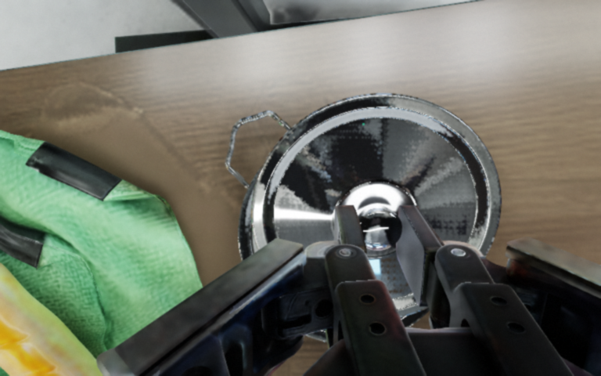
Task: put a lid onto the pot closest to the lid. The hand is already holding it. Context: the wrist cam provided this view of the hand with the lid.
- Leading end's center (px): [374, 216]
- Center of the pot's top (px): [345, 236]
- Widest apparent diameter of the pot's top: 224 px
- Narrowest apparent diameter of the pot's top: 216 px
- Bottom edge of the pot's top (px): [344, 346]
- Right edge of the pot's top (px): [460, 238]
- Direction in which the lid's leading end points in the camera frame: [0.01, -0.36, 0.93]
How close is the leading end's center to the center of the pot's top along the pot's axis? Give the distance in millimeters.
Can't tell exactly from nearly end-on: probably 13 to 34 mm. A look from the side would settle it.
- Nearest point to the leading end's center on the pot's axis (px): [344, 243]
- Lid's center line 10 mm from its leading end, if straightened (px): [375, 219]
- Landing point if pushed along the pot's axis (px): [371, 212]
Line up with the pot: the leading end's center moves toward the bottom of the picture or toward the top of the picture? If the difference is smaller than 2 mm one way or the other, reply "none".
Down
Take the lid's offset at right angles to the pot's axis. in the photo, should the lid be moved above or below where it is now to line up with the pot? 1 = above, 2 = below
2
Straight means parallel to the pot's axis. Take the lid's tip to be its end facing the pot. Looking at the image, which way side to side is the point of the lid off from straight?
Left
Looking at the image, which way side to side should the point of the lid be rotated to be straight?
Right
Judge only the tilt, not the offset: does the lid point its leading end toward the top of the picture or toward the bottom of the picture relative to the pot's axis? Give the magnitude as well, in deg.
Up, 19.7 degrees
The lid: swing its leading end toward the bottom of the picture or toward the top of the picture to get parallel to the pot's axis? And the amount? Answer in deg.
Down, 19.7 degrees
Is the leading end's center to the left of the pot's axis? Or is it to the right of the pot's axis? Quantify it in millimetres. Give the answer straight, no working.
Right, 12 mm
